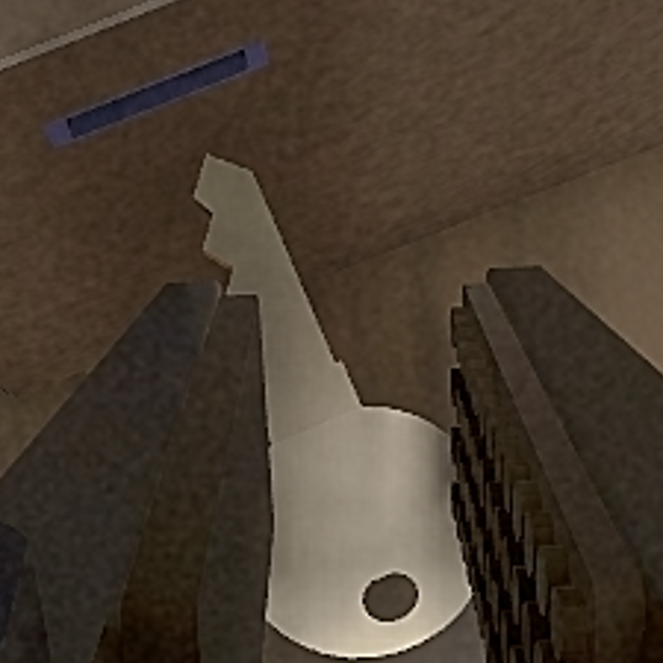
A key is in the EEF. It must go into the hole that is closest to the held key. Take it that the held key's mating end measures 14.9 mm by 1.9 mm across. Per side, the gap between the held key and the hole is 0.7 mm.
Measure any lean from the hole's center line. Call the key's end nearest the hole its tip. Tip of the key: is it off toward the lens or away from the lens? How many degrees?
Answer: Toward the lens, 6°

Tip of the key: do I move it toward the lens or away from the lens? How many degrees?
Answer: Away from the lens, 6°

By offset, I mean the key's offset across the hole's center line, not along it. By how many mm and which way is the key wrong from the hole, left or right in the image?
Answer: 2.3 mm right

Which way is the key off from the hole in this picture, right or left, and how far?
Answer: Right, 2.3 mm

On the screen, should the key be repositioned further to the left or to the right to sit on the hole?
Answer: It should be repositioned further to the left.

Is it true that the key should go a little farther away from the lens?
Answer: No
